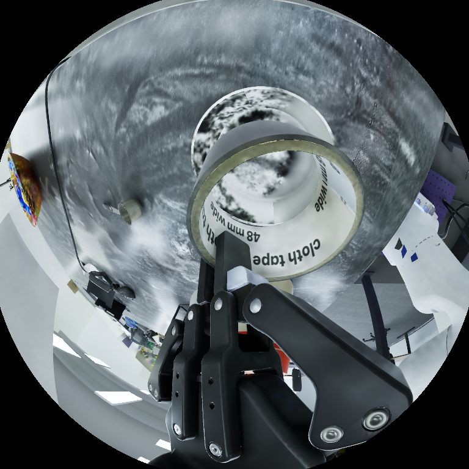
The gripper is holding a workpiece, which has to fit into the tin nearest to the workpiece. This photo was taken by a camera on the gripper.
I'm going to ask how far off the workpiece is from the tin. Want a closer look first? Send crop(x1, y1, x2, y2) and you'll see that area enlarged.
crop(140, 20, 430, 310)
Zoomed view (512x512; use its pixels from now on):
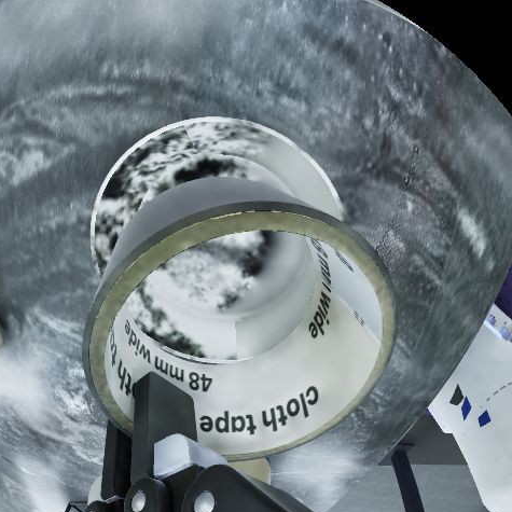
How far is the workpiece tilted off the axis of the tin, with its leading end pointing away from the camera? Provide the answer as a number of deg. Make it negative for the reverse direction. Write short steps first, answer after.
Leading end at [223, 289]
30 mm back along its center line: [240, 333]
If it were straight, that would be at [217, 324]
The difference has a component of 4.7 px away from the camera
At about 2.93 px/mm, that's 4.7 / 2.93 = 1.6 mm
Its rear end leans asin(1.6 / 30) = 3° that way, so its leading end points toward the camera
Final answer: -3
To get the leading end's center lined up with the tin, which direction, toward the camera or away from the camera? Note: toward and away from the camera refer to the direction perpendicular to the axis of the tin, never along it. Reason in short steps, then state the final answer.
Leading end at [223, 289], tin at [216, 250]
Gap along the axis ≈ 19.5 mm
Pushed straight in, it lands at [225, 274]
Its miss has a component of 20.8 px away from the camera
Scale that way ≈ 2.14 px/mm
Offset = 20.8 / 2.14 = 9.7 mm
Final answer: Toward
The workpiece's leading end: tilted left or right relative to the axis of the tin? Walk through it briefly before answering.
Leading end at [223, 289]
30 mm back along its center line: [240, 333]
If it were straight, that would be at [217, 324]
The difference has a component of 24.3 px right
At about 3.3 px/mm, that's 24.3 / 3.3 = 7.4 mm
Its rear end leans asin(7.4 / 30) = 14° that way, so its leading end points left
Final answer: Left
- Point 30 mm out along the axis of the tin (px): [209, 269]
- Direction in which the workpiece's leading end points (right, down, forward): [-0.01, -0.68, 0.73]
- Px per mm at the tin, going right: 2.3
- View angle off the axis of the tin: 14 degrees
